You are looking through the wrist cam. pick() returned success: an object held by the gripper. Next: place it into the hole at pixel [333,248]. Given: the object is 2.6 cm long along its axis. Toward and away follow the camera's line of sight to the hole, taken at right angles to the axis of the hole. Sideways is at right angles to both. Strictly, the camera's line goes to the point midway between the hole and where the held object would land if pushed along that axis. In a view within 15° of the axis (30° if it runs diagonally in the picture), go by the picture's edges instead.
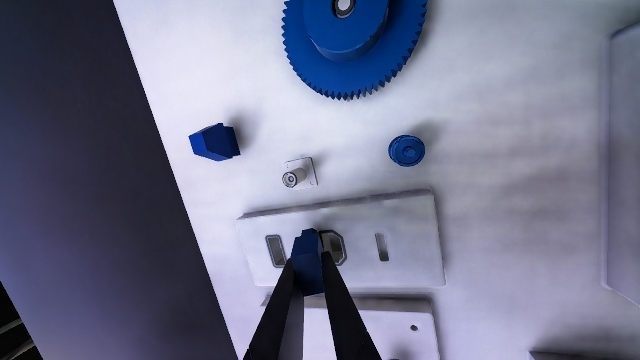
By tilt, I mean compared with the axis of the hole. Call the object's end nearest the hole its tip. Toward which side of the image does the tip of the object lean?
Left
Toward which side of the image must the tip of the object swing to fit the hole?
Right
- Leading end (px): [312, 241]
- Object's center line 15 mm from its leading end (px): [311, 258]
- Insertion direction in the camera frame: [0.27, -0.21, 0.94]
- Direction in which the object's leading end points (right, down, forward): [0.00, -0.24, 0.97]
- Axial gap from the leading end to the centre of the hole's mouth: 2.9 mm
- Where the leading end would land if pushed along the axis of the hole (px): [314, 238]
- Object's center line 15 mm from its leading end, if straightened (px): [303, 257]
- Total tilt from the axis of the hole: 15.4 degrees
